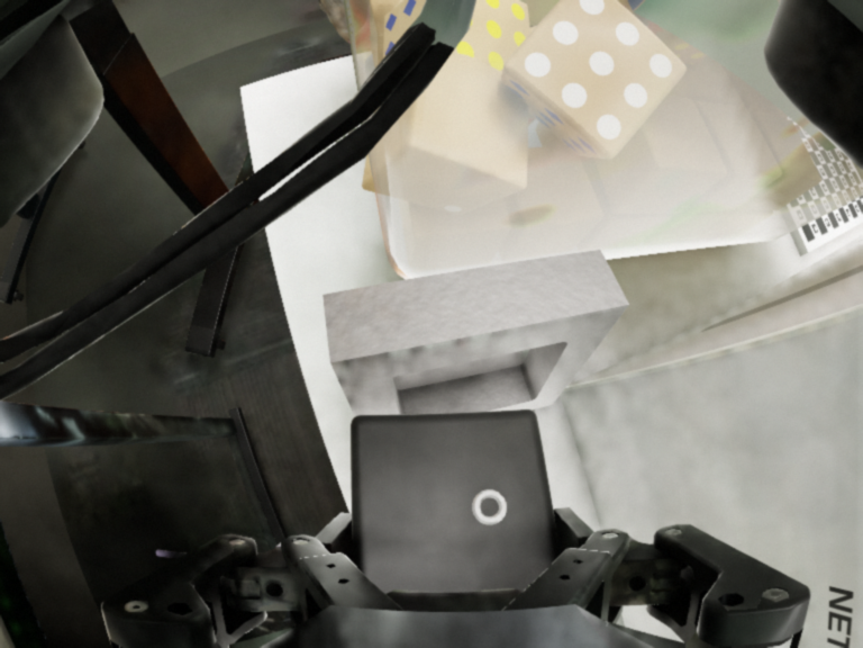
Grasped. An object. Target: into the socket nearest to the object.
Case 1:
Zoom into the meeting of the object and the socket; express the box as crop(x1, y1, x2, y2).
crop(220, 120, 730, 630)
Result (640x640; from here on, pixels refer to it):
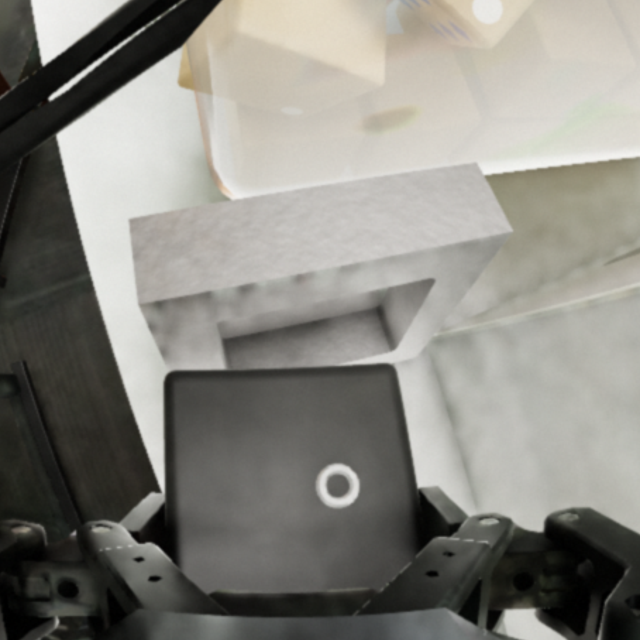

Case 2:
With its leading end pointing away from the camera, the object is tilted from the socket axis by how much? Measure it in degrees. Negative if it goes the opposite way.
4

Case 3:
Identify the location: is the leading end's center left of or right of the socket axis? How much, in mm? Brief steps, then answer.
Leading end at [272, 400], socket at [321, 340]
Gap along the axis ≈ 17.6 mm
Pushed straight in, it lands at [261, 356]
Its miss has a component of 62.2 px left
Scale that way ≈ 2.68 px/mm
Offset = 62.2 / 2.68 = 23.2 mm
=> 23.2 mm left

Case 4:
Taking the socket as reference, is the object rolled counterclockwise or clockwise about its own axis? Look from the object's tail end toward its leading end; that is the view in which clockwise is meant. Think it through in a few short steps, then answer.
Across its leading end, its midline runs from [168, 403] to [369, 394]
Matched to the socket, that would run from [169, 407] to [373, 390]
So it's rolled about 8° clockwise
=> Clockwise

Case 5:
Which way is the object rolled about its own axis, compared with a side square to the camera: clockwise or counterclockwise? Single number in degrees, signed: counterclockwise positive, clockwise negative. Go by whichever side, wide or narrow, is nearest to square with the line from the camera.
-11

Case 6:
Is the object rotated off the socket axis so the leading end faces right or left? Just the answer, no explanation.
Right

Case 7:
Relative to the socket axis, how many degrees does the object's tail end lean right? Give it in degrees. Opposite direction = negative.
-7
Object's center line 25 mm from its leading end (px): [279, 467]
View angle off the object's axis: 73°
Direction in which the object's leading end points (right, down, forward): [-0.09, -0.83, 0.55]
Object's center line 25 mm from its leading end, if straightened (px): [288, 466]
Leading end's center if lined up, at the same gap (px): [334, 384]
